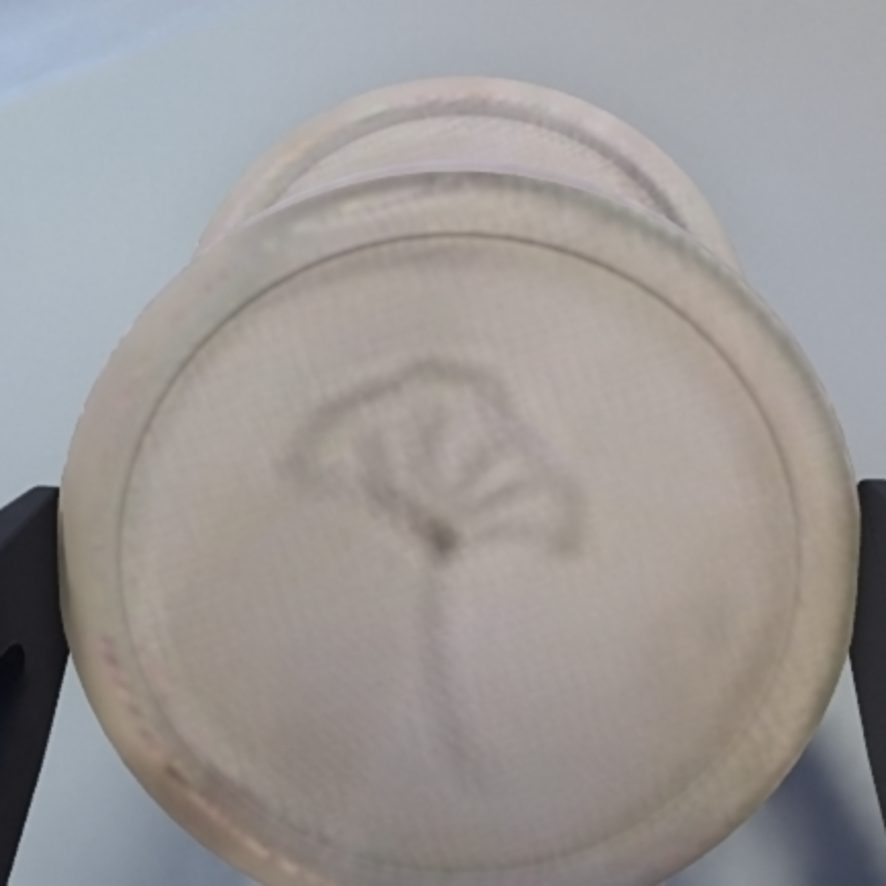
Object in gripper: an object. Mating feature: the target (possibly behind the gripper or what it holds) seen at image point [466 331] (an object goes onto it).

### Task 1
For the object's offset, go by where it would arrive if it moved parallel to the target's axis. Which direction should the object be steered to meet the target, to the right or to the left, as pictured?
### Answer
It should be steered to the right.
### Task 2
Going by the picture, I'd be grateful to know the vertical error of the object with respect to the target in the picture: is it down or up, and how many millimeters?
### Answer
Down, 29.4 mm
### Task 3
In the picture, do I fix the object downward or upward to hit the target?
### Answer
Fix it upward in the picture.
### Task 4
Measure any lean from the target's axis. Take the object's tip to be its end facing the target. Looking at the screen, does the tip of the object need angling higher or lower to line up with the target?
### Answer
Lower
